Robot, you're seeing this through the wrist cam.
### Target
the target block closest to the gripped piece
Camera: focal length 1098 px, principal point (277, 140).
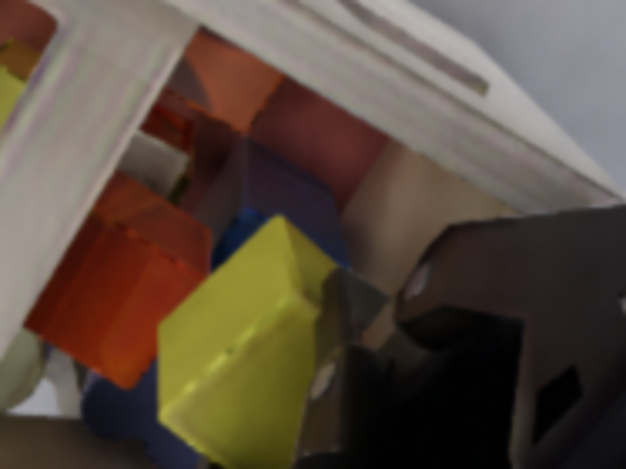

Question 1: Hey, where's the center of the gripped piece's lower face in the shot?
(276, 321)

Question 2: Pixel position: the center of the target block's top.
(265, 291)

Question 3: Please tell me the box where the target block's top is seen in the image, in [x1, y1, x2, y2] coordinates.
[174, 205, 356, 373]

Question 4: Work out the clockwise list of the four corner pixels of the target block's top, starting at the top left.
(243, 205), (356, 271), (285, 373), (174, 310)

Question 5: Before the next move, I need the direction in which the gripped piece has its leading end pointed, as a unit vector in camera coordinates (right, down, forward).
[-0.11, -0.34, 0.93]

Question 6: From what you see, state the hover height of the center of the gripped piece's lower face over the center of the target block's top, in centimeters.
4.97

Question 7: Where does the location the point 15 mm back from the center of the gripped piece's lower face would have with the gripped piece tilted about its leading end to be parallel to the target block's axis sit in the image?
(279, 361)

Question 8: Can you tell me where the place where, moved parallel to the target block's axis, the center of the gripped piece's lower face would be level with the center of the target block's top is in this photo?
(269, 221)

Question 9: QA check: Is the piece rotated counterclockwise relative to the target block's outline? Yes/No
No

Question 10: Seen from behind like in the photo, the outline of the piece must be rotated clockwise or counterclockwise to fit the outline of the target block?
counterclockwise

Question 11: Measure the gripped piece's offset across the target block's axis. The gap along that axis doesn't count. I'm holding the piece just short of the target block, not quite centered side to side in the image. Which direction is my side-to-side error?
Rightward.

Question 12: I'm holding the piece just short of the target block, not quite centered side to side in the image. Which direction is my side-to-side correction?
Leftward.

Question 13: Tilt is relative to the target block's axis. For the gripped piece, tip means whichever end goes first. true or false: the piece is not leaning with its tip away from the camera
true

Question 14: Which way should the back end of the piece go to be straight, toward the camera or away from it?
Toward the camera, by 4°.

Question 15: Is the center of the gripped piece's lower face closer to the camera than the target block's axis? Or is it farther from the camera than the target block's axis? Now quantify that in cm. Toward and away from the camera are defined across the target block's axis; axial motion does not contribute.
1.65 cm closer

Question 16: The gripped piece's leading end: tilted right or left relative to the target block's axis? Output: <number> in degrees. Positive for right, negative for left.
-4

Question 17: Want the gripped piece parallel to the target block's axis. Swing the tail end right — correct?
no
